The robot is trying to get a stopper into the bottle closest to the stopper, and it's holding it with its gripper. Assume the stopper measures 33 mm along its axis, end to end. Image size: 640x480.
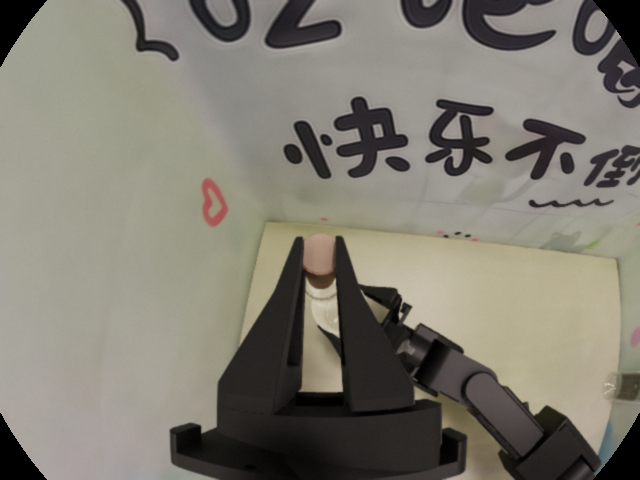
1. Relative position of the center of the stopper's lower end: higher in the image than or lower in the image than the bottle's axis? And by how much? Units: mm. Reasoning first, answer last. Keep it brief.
Leading end at (321, 276), bottle at (321, 278)
Gap along the axis ≈ 2.8 mm
Pushed straight in, it lands at (321, 277)
Its miss has a component of 0.5 px up in the image
Scale that way ≈ 1.58 px/mm
Offset = 0.5 / 1.58 = 0.3 mm
=> 0.3 mm higher

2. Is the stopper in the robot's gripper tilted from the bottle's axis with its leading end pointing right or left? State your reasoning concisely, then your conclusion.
Leading end at (321, 276)
30 mm back along its center line: (320, 255)
If it were straight, that would be at (312, 263)
The difference has a component of 7.9 px right
At about 2.0 px/mm, that's 7.9 / 2.0 = 4.0 mm
Its back end leans asin(4.0 / 30) = 8° that way, so its leading end points left
=> Left

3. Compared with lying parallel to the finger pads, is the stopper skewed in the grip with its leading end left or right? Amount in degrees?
2° left

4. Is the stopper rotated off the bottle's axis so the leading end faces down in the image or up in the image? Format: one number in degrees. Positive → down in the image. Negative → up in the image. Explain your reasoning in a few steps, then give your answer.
Leading end at (321, 276)
30 mm back along its center line: (320, 255)
If it were straight, that would be at (312, 263)
The difference has a component of 8.7 px up in the image
At about 1.94 px/mm, that's 8.7 / 1.94 = 4.5 mm
Its back end leans asin(4.5 / 30) = 9° that way, so its leading end points down in the image
=> 9

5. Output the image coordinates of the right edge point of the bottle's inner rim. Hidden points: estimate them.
(339, 277)

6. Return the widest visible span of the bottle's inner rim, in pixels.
36

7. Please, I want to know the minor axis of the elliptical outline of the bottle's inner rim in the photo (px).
34

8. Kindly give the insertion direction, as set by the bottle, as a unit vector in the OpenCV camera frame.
[0.14, 0.35, 0.93]
